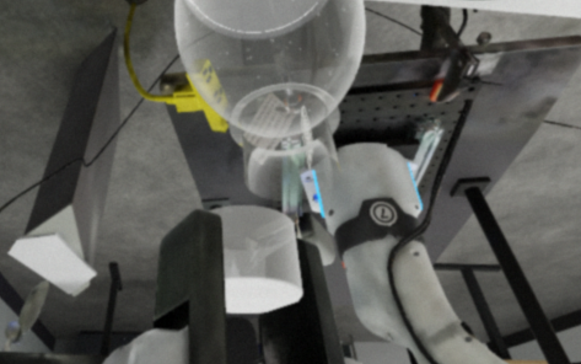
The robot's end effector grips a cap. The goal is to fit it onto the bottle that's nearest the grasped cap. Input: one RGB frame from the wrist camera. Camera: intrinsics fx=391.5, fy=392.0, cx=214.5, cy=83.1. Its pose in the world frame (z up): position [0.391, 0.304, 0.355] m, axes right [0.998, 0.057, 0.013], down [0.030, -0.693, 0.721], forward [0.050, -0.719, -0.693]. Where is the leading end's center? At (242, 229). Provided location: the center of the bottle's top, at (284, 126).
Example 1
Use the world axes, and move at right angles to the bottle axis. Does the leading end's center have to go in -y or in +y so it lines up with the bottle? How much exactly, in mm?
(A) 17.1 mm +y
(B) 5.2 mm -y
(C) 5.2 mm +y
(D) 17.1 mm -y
A

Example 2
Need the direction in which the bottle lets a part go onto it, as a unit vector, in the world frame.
[0.00, 0.00, -1.00]

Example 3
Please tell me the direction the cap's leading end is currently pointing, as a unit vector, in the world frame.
[0.03, -0.01, -1.00]

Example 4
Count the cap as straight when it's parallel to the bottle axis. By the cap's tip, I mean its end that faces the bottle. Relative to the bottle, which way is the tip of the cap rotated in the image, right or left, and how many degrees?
Right, 2 degrees

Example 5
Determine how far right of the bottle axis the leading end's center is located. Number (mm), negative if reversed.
-15.5

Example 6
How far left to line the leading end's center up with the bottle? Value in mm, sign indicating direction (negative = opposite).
-15.5

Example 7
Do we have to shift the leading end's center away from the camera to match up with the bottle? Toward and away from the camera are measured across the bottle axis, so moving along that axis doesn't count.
No

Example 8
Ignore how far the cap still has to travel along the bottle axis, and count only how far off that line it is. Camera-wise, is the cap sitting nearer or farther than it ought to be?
farther

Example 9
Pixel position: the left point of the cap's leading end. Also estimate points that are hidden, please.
(191, 232)

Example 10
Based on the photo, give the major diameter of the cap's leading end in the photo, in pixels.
104 px

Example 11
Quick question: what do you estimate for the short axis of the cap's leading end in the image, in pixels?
45 px

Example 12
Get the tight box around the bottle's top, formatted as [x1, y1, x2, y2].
[230, 89, 340, 156]

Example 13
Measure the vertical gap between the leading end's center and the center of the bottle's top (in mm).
24.4 mm

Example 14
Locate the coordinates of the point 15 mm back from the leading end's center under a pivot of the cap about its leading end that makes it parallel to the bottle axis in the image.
(245, 286)

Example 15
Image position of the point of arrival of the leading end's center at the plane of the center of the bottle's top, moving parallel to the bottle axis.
(237, 157)
